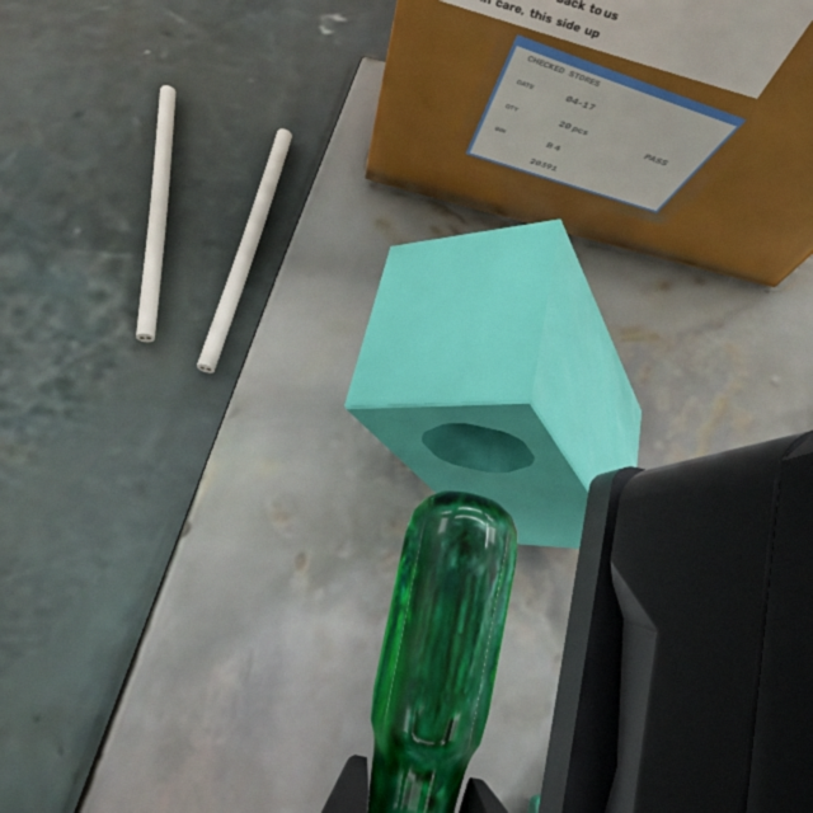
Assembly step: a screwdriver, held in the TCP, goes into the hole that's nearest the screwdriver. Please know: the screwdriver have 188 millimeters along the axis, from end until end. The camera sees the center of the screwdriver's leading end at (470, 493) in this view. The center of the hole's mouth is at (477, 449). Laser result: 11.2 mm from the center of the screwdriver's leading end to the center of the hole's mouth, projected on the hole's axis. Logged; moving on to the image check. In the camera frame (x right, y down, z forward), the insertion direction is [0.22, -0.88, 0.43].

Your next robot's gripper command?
Tilt the screwdriver's back end 13° toward the viewer, pivoting on its leading end. Shift the screwdriver 2 mm away from the viewer. Then push it straight in.
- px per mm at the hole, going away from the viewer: 1.8
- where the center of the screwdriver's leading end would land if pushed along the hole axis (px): (479, 446)
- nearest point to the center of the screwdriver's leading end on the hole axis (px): (468, 496)
